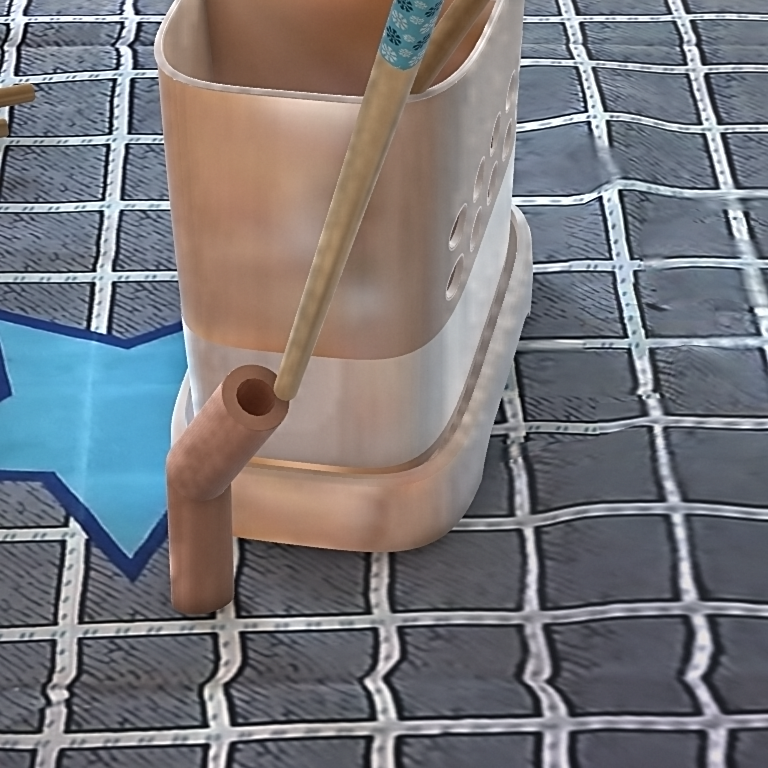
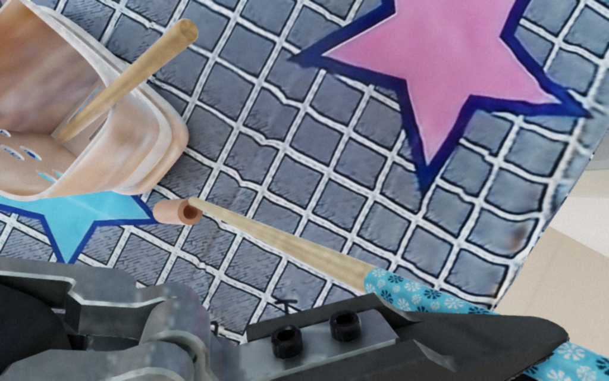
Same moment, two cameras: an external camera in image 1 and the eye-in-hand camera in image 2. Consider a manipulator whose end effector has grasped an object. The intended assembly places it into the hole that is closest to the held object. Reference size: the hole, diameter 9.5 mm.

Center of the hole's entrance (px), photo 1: [255, 397]
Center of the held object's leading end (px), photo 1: [285, 391]
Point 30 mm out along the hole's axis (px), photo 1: [296, 346]
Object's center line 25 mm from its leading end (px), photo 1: [300, 347]
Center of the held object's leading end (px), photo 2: [192, 200]
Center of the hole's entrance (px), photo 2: [190, 211]
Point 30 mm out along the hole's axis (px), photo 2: [211, 212]
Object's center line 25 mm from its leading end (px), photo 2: [206, 207]
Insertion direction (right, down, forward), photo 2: [-0.65, 0.04, 0.76]
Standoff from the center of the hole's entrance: 1 mm
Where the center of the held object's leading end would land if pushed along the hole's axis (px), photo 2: [191, 200]
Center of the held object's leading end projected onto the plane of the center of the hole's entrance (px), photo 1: [283, 392]
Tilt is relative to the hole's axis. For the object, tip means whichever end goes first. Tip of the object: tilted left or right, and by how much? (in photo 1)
Right by 10°
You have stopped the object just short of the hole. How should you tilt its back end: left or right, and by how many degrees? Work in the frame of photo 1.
Right, 10°
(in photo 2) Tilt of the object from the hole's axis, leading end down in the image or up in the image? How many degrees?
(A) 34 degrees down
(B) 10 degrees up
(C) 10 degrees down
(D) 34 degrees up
B
